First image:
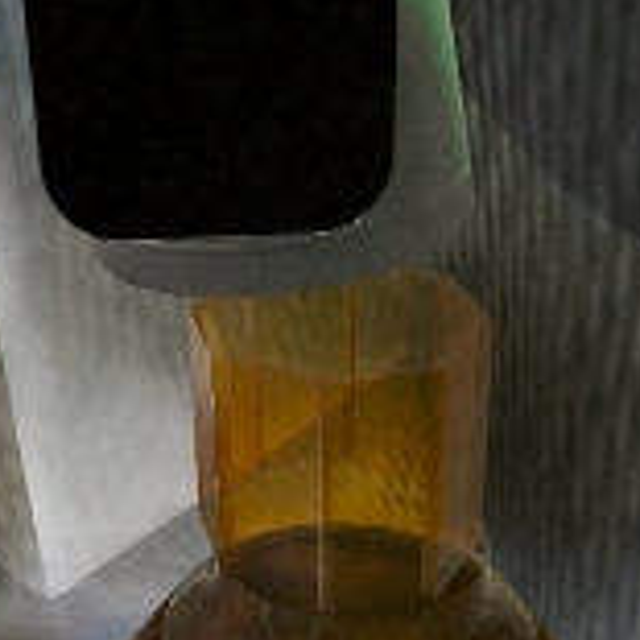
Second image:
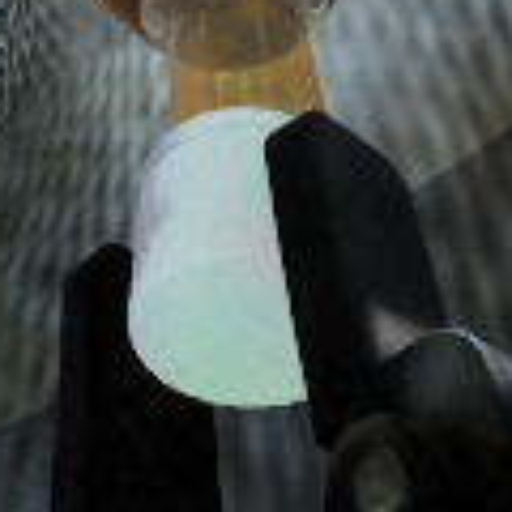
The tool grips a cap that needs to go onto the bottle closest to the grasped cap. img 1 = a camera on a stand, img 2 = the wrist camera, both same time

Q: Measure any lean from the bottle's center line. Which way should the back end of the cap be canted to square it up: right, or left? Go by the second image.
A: It should be canted right.

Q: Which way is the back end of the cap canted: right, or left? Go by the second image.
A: It's canted left.

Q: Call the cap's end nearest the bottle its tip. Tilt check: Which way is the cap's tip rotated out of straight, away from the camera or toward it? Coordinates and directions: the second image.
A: The tip is rotated 6° away from the camera.

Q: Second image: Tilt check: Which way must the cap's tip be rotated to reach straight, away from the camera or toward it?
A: The tip must be rotated 6° toward the camera.

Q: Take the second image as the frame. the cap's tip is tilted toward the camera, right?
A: no

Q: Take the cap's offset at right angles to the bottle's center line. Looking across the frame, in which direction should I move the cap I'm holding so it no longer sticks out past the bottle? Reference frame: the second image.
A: To the right.

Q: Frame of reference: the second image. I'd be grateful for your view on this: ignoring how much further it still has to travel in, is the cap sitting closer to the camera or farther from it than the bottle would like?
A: closer
